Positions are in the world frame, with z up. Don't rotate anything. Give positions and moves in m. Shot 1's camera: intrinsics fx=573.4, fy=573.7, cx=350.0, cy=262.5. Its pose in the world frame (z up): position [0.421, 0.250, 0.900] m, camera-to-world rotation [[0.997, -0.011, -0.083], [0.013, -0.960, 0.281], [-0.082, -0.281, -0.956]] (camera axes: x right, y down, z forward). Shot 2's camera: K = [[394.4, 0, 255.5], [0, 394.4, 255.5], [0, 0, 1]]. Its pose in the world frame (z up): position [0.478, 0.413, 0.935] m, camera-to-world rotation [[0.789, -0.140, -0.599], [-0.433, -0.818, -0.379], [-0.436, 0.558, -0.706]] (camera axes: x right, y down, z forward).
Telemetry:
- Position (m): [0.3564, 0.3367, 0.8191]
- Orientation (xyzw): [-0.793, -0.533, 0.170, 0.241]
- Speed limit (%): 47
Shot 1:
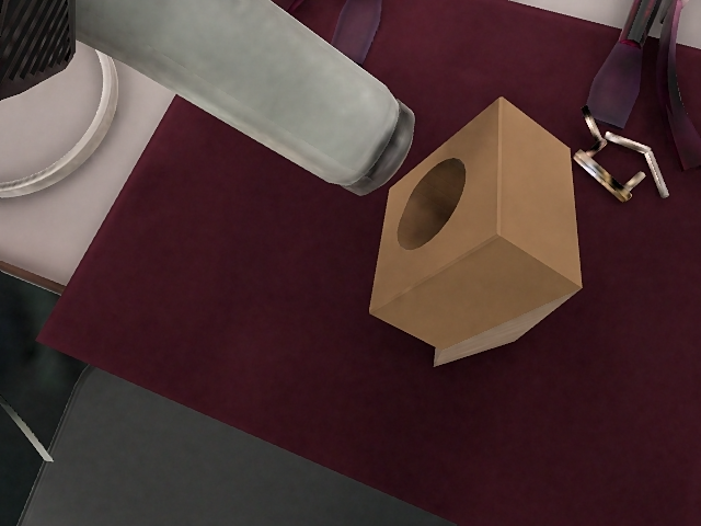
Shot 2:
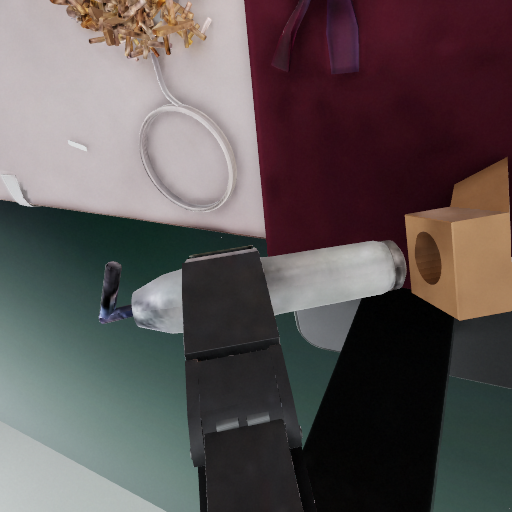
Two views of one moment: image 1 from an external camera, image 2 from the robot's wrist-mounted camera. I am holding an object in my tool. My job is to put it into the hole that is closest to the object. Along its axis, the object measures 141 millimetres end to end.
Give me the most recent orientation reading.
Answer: [-0.793, -0.533, 0.170, 0.241]
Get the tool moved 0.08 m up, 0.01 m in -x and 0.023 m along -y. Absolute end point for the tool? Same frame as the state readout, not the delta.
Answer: [0.3464, 0.3137, 0.8991]
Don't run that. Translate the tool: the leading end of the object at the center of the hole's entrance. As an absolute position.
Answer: [0.3658, 0.3298, 0.8070]
